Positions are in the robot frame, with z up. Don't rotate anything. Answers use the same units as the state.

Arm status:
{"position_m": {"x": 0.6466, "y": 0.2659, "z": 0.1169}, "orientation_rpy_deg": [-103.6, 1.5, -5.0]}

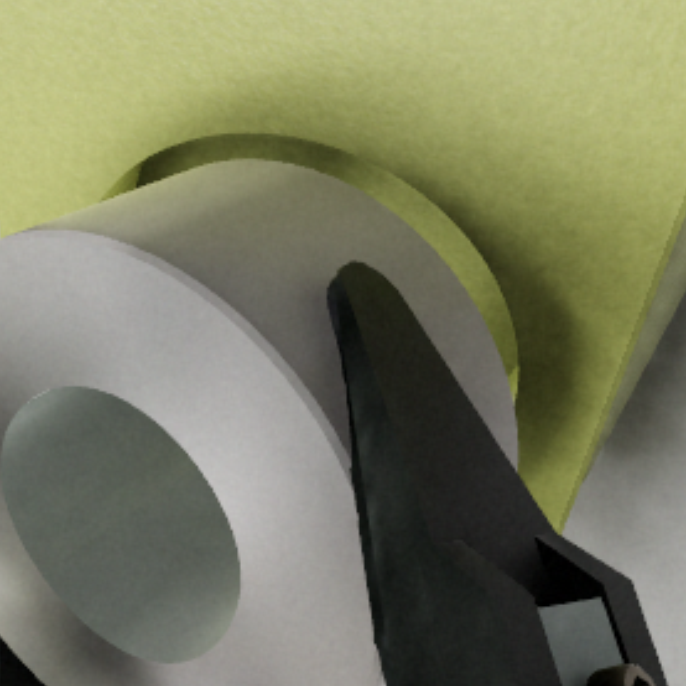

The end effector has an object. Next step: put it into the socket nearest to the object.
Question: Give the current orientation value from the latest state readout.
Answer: [-103.6, 1.5, -5.0]
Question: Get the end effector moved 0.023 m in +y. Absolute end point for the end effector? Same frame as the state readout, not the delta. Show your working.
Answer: Now at {"x": 0.6466, "y": 0.2659, "z": 0.1169}
Move by {"x": 0.0000, "y": 0.0230, "z": 0.0000}
x: 0.6466 + 0.0000 = 0.6466
y: 0.2659 + 0.0230 = 0.2889
z: 0.1169 + 0.0000 = 0.1169
Final answer: {"x": 0.6466, "y": 0.2889, "z": 0.1169}
